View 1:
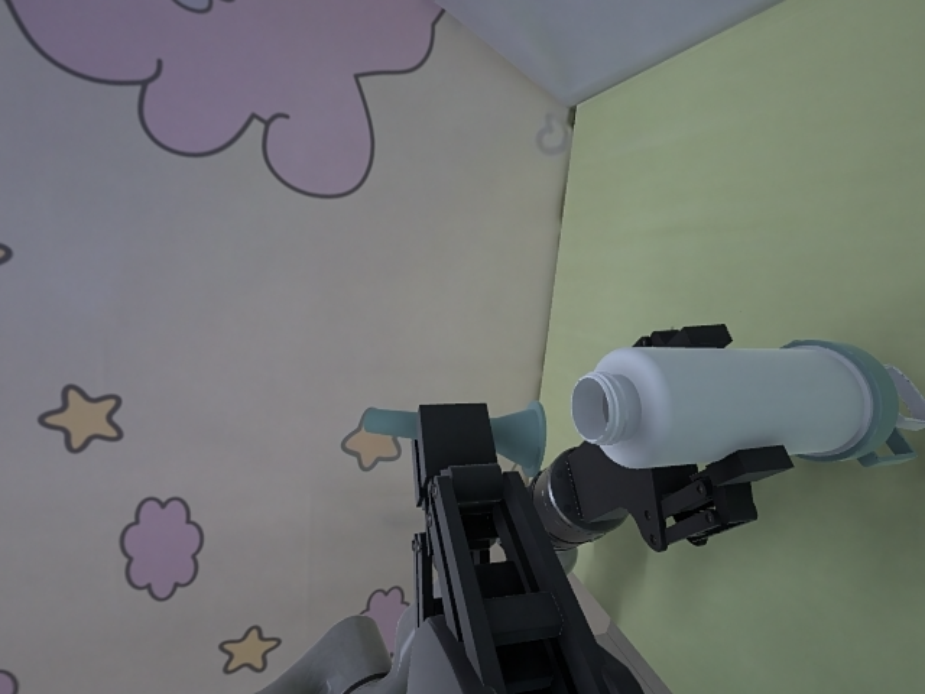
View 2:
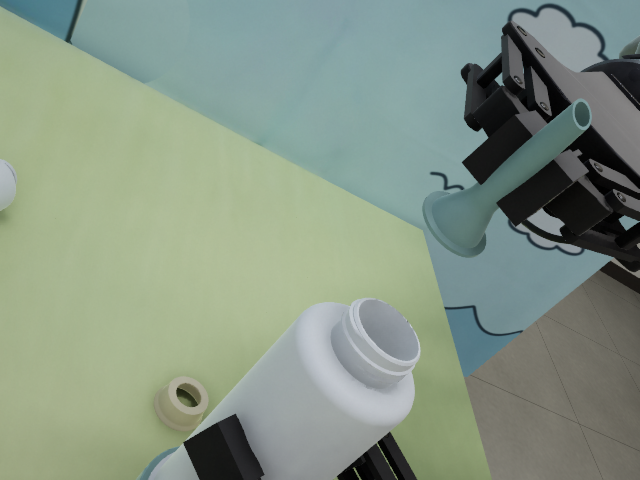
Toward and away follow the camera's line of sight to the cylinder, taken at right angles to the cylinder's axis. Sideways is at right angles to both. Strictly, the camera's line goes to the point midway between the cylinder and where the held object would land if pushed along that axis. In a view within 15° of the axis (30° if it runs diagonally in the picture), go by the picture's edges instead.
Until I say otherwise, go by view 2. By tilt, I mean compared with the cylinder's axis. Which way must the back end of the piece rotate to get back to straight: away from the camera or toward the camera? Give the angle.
Away from the camera, 13°

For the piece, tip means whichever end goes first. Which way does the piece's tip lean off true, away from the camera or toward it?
Away

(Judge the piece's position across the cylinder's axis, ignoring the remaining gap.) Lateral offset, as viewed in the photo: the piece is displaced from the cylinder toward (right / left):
Left

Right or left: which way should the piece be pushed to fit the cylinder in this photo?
It should be pushed to the right.

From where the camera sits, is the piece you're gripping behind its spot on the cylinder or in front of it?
Behind
